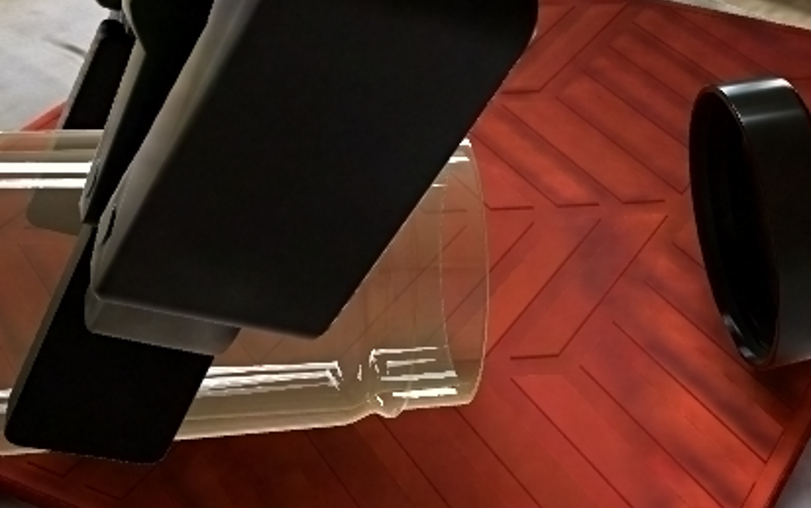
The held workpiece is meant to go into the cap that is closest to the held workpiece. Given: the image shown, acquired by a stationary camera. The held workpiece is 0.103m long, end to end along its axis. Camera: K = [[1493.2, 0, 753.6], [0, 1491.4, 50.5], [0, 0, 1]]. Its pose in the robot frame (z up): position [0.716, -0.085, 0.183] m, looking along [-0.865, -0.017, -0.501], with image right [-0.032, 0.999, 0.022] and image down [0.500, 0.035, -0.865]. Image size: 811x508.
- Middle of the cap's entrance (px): [730, 227]
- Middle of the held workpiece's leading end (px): [461, 266]
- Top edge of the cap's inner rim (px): [704, 92]
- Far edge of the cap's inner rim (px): [698, 232]
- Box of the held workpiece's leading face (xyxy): [438, 132, 489, 403]
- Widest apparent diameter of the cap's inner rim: 275 px
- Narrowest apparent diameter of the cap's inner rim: 71 px
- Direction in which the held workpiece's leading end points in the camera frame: [0.93, 0.00, 0.37]
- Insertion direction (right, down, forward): [0.94, -0.15, 0.29]
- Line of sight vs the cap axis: 75.1°
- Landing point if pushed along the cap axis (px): [719, 216]
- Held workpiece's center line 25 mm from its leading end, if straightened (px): [306, 296]
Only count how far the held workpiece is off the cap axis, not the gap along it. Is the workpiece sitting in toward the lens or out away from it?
out
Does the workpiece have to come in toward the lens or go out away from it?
in
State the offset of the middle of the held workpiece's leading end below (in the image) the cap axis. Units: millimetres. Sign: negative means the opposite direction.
-2.1
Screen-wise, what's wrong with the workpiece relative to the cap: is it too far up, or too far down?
It's too far up on the screen.
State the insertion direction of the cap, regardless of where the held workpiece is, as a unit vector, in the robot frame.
[-0.36, 0.93, 0.01]
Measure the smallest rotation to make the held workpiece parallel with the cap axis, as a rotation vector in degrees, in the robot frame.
[9, 4, 0]
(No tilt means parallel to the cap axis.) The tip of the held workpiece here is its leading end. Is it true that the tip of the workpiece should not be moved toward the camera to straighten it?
No
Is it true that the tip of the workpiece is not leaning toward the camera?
Yes
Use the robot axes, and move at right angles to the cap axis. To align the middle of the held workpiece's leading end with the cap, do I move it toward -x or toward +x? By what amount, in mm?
5.5 mm +x
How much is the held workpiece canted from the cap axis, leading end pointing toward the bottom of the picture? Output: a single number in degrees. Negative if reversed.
7.9
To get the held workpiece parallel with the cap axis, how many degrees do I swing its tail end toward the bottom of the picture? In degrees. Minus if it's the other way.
7.9
